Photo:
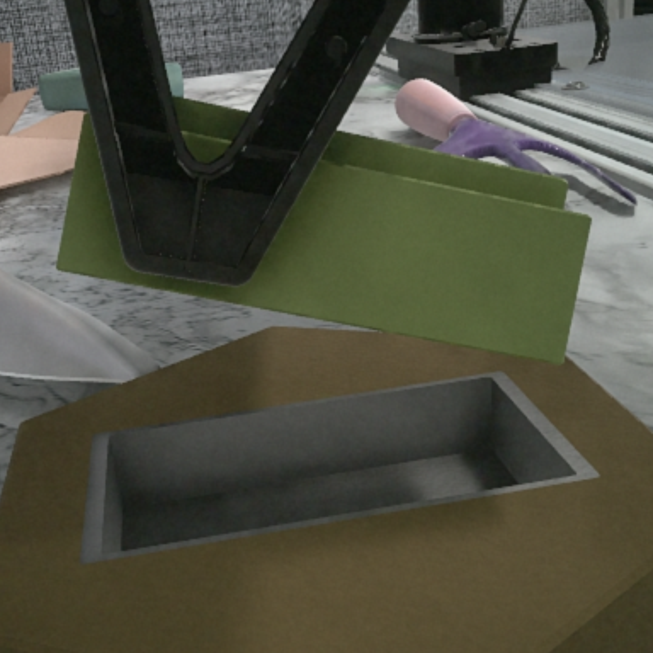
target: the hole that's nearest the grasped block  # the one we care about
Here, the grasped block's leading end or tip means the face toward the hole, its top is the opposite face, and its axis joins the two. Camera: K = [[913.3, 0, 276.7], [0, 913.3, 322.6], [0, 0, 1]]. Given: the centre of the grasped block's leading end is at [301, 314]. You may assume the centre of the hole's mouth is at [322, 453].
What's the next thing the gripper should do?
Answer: Tilt the grasped block's top 16 degrees left and 20 degrees towards the camera, pivoting on its leading end. Twist it 4 degrees counterclockwise, as seen from its top. Move the grasped block 1.1 mm right and 2.2 mm away from the camera. Then slide it straight in.
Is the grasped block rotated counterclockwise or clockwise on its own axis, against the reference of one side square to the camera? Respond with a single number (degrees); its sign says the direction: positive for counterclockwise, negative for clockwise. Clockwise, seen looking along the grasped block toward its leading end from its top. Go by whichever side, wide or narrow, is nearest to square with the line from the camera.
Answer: +7
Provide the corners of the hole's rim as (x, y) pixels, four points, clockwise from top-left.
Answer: [108, 435], [490, 376], [578, 474], [100, 554]
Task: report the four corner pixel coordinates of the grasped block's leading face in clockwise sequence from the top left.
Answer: [54, 270], [85, 272], [482, 347], [564, 365]
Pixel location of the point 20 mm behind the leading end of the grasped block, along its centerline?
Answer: [328, 171]
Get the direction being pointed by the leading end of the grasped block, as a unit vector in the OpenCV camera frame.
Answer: [-0.19, 0.98, 0.03]
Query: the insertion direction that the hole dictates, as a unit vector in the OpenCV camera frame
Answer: [0.10, 0.93, 0.36]
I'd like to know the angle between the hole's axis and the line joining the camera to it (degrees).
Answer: 60 degrees
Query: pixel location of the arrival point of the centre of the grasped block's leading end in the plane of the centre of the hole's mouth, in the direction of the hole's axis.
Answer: [315, 461]
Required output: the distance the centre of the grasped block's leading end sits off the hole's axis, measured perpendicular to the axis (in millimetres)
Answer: 2.5 mm
